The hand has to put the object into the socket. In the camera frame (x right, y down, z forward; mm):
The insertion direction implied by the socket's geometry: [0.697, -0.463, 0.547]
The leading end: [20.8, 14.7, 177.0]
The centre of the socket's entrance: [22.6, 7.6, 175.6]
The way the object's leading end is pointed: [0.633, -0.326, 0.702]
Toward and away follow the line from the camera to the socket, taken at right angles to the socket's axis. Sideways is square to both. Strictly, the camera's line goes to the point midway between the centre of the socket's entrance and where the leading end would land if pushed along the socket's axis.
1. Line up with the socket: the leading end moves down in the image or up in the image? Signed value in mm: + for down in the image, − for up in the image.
-4
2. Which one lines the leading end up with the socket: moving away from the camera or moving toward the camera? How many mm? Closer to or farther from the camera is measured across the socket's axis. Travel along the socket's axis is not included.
5 mm toward
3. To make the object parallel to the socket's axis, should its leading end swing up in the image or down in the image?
Up
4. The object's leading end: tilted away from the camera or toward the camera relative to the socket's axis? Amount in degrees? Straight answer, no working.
12° away
